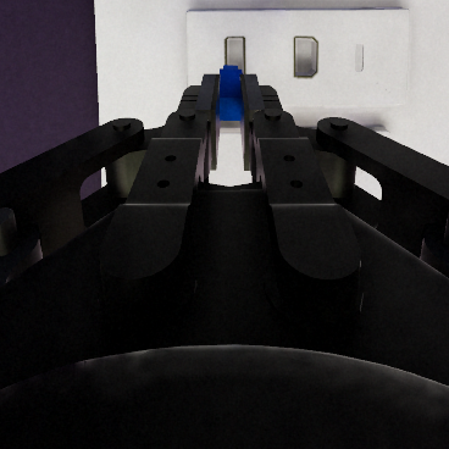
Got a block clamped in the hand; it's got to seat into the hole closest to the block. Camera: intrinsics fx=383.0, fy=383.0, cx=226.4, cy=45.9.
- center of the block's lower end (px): (230, 83)
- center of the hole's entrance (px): (235, 57)
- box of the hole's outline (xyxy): [226, 38, 243, 76]
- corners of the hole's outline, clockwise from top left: (226, 38), (243, 38), (243, 76), (227, 76)
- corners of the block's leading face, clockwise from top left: (223, 65), (237, 64), (238, 102), (223, 102)
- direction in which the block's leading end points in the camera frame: [0.00, -0.28, 0.96]

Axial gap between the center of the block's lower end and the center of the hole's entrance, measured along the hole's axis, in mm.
Hard to tell when looking along the axis: about 15 to 36 mm. A side view would help.

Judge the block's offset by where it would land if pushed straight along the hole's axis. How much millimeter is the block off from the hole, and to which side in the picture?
2.9 mm to the left

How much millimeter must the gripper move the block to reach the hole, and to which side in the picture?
2.9 mm to the right

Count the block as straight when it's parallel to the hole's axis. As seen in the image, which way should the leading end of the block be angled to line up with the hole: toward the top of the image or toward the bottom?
bottom

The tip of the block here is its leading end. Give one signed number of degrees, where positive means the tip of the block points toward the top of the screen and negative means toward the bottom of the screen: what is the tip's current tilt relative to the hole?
10.5

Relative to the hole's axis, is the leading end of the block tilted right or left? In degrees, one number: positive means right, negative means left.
0.2

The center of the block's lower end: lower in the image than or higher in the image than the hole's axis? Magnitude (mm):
lower, 7.8 mm
